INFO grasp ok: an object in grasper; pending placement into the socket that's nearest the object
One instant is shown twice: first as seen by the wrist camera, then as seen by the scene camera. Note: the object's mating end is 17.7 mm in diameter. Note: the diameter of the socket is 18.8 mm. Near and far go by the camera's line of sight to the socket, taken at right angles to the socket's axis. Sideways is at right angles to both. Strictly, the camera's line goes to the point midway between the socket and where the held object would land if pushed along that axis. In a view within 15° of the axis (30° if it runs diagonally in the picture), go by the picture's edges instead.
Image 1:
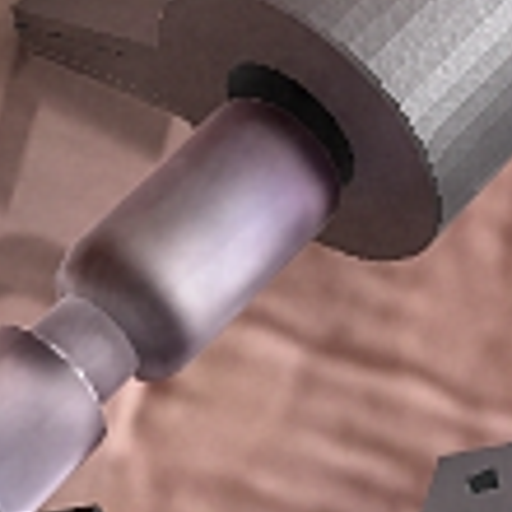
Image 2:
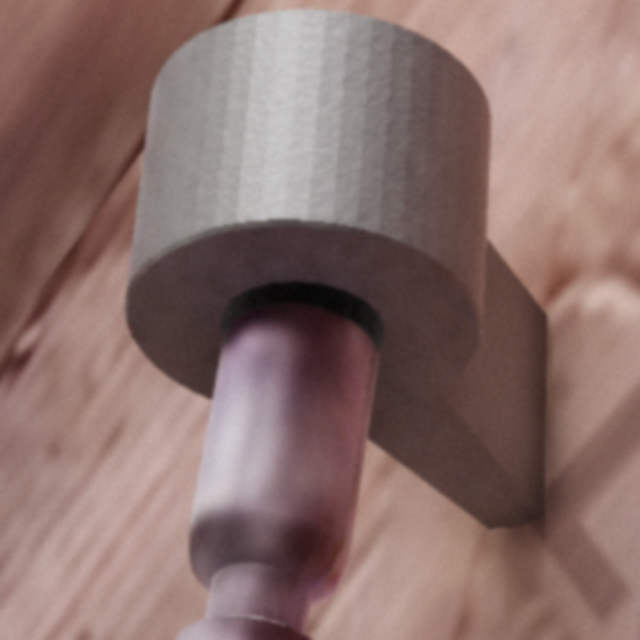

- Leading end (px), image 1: [281, 156]
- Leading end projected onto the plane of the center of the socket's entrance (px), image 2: [304, 319]
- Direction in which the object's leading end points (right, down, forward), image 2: [0.13, -0.81, 0.57]
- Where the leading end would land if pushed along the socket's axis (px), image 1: [300, 138]
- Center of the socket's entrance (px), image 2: [302, 328]
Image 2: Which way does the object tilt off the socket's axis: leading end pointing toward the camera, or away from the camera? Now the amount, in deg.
0 degrees
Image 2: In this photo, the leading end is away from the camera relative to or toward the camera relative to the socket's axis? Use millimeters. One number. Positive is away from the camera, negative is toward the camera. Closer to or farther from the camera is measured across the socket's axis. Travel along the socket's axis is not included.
-2
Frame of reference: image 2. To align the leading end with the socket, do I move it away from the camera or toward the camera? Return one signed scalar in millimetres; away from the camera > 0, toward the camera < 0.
2
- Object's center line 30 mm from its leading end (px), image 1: [109, 323]
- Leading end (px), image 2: [302, 345]
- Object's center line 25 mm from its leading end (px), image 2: [269, 534]
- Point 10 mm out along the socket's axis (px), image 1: [233, 181]
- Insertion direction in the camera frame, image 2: [0.07, -0.83, 0.56]
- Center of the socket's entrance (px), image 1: [289, 127]
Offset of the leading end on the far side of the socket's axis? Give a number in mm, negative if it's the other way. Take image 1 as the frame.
0
